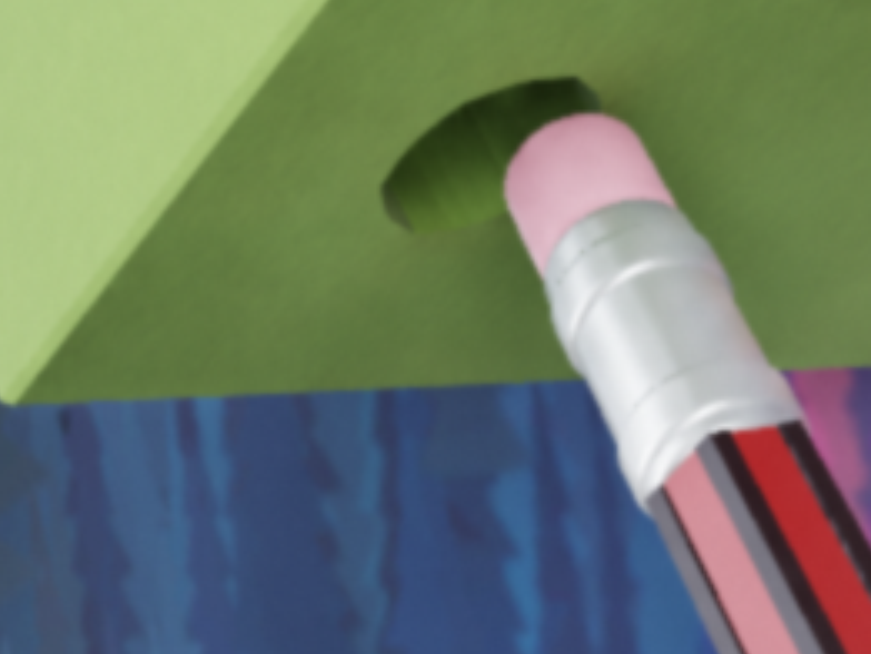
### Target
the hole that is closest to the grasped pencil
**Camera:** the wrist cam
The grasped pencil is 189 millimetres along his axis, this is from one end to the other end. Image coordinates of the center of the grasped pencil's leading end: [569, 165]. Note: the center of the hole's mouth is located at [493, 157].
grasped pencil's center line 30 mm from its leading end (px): [807, 625]
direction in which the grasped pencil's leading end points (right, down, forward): [-0.31, -0.74, 0.59]
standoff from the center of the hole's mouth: 1.0 mm
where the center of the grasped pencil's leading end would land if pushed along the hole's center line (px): [560, 149]

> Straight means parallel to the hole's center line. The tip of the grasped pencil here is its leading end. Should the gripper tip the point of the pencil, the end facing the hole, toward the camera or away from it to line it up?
Toward the camera

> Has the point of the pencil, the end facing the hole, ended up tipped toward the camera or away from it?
Away from it

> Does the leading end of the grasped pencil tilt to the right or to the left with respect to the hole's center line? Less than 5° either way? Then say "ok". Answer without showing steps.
ok

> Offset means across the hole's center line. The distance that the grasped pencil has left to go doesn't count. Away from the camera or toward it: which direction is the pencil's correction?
Toward the camera.

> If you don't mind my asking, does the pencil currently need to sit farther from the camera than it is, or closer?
closer

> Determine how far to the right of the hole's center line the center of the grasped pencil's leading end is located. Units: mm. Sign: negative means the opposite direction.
3.1

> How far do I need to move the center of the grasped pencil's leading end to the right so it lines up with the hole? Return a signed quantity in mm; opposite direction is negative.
-3.1
